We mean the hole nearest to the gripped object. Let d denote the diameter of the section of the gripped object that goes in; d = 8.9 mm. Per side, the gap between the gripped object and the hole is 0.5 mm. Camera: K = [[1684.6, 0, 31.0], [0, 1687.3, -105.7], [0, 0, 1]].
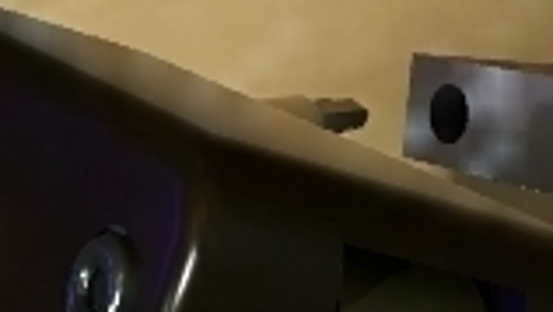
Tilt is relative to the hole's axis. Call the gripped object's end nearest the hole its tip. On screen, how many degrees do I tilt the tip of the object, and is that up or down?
6°, down
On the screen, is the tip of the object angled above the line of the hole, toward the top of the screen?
Yes
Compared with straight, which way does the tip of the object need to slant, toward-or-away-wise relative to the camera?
Toward the camera
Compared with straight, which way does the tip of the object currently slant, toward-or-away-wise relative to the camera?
Away from the camera
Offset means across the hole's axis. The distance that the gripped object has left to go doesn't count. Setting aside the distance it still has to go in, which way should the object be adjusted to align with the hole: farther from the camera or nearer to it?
Nearer
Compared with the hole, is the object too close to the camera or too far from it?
Too far
